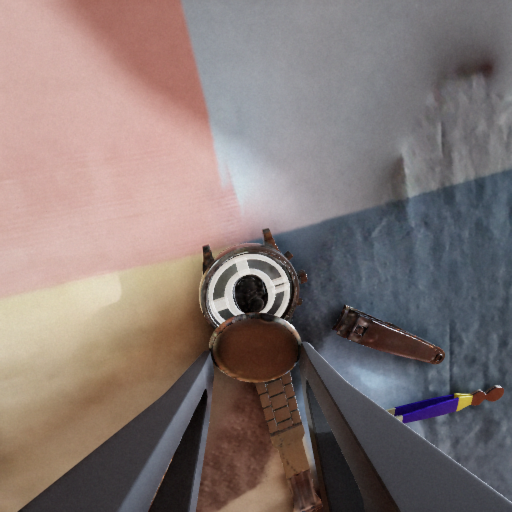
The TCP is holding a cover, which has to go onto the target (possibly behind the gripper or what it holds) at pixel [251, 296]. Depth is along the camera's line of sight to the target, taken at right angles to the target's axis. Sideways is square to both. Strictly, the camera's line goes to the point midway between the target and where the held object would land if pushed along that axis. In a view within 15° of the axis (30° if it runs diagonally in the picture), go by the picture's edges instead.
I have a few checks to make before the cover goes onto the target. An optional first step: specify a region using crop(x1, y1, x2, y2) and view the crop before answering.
crop(120, 220, 370, 470)
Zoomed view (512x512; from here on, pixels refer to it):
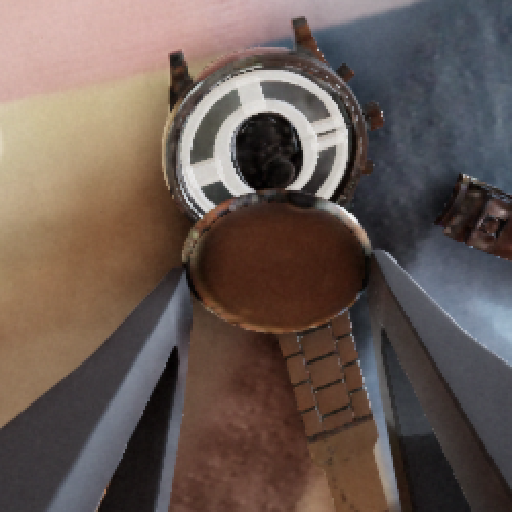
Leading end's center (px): [277, 262]
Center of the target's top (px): [268, 155]
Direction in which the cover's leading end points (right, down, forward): [0.00, -0.43, 0.90]
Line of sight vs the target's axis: 25°
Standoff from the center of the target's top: 6.4 mm
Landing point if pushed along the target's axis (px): [271, 245]

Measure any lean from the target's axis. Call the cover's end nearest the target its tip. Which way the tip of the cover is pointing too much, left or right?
It points too much to the right.

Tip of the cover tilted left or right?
Right

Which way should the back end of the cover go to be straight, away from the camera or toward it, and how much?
Toward the camera, 7 degrees.

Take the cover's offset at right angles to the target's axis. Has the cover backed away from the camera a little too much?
Yes
